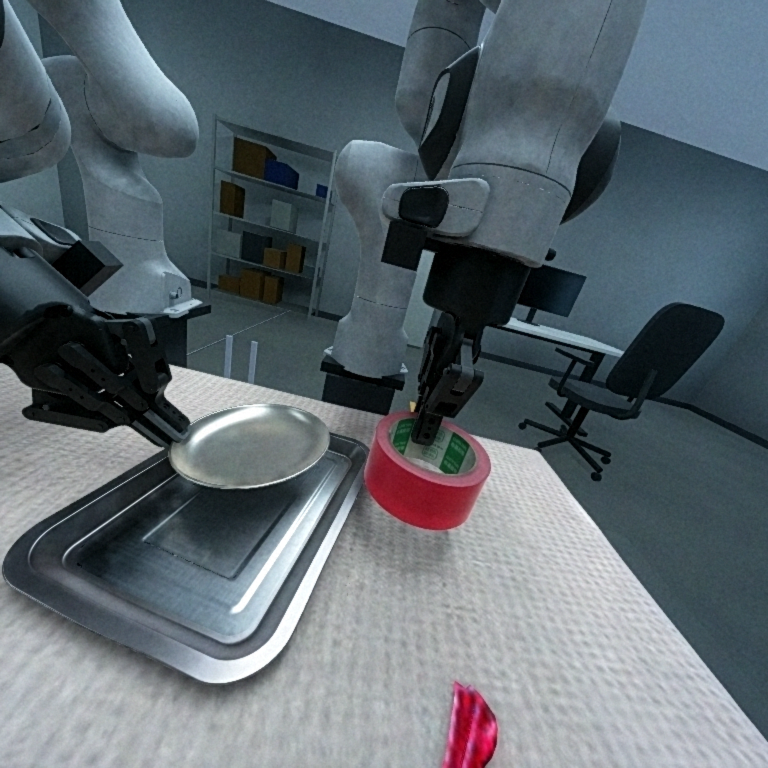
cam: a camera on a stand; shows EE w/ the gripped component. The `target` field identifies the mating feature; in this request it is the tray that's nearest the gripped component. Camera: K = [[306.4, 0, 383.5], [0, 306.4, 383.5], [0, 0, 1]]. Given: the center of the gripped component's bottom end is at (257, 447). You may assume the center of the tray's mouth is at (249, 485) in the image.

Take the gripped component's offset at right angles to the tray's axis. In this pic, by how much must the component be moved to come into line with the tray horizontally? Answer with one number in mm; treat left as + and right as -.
+2.8 mm

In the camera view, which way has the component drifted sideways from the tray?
To the right

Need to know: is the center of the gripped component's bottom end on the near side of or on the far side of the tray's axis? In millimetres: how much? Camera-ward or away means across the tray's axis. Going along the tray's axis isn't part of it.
Far side, 28.4 mm

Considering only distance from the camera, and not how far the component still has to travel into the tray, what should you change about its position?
Move it closer to the camera

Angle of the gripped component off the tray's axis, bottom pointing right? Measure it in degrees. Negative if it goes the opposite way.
7

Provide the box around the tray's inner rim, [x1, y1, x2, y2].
[4, 407, 369, 675]

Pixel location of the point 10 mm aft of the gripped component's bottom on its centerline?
(256, 439)

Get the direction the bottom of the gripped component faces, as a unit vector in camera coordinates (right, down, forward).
[-0.12, 0.92, 0.38]

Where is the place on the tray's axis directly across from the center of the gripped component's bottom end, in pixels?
(251, 467)

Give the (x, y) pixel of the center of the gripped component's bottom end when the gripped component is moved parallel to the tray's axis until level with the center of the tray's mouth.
(255, 464)
